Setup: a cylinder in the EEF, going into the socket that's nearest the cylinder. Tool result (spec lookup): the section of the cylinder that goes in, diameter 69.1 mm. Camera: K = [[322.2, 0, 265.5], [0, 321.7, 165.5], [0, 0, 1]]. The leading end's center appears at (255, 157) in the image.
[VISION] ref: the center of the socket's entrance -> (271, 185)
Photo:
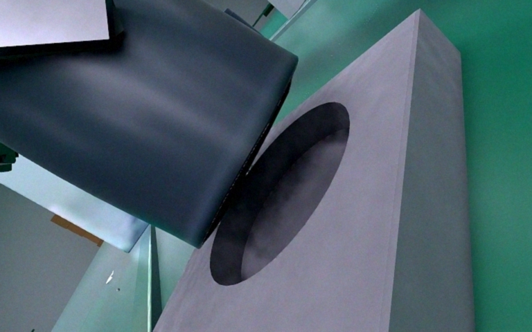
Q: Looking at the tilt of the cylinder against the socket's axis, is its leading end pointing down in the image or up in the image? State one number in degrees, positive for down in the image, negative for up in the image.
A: -7

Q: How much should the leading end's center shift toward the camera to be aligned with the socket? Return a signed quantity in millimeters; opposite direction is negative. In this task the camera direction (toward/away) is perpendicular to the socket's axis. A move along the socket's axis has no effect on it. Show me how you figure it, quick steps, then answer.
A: Leading end at (255, 157), socket at (271, 185)
Gap along the axis ≈ 9.7 mm
Pushed straight in, it lands at (277, 173)
Its miss has a component of 2.0 px away from the camera
Scale that way ≈ 0.97 px/mm
Offset = 2.0 / 0.97 = 2.1 mm
Final answer: 2.1

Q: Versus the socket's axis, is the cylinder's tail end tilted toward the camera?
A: No
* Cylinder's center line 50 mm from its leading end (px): (123, 84)
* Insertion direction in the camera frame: [0.78, 0.56, 0.29]
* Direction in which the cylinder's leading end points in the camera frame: [0.88, 0.48, 0.03]
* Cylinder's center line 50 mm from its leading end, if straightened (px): (120, 59)
